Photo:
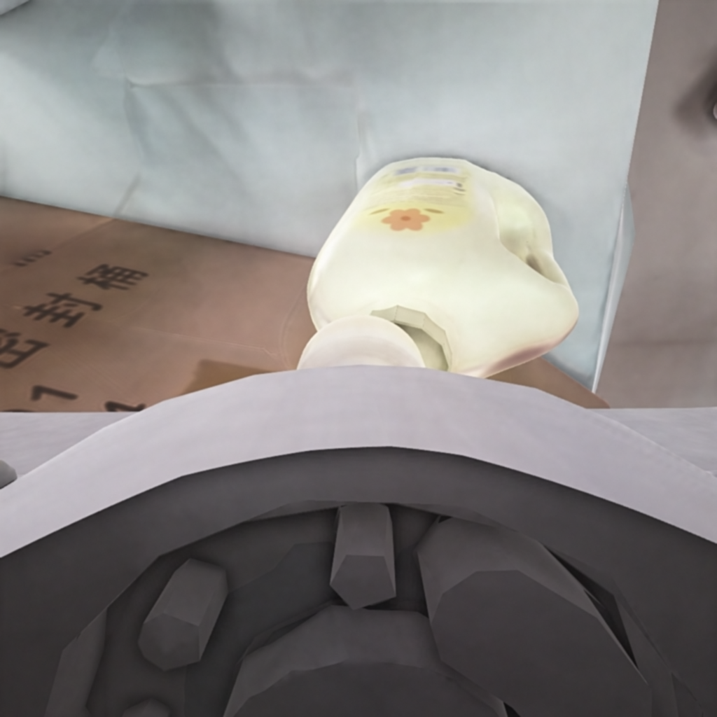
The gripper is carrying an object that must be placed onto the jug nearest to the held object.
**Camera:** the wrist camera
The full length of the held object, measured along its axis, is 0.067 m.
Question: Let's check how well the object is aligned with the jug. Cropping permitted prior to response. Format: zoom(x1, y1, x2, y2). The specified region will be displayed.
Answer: zoom(190, 210, 500, 520)
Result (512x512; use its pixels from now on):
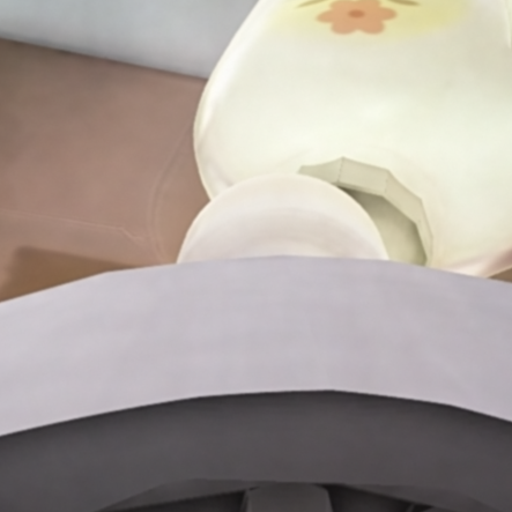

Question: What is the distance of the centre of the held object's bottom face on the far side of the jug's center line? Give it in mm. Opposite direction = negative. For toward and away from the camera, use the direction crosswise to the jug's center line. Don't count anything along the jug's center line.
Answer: -0.4

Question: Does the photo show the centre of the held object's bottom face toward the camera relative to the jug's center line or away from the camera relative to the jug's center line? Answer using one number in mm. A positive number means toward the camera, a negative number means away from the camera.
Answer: 0.4

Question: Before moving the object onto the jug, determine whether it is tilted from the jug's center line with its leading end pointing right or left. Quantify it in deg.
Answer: Left, 6°

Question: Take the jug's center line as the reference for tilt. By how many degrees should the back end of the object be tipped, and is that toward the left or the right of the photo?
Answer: 6°, toward the left.

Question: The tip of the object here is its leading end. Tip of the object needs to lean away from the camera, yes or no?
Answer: No

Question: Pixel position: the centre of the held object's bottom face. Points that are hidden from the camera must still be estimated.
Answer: [283, 273]

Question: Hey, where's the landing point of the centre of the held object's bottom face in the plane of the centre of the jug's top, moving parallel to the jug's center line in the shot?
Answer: [291, 244]
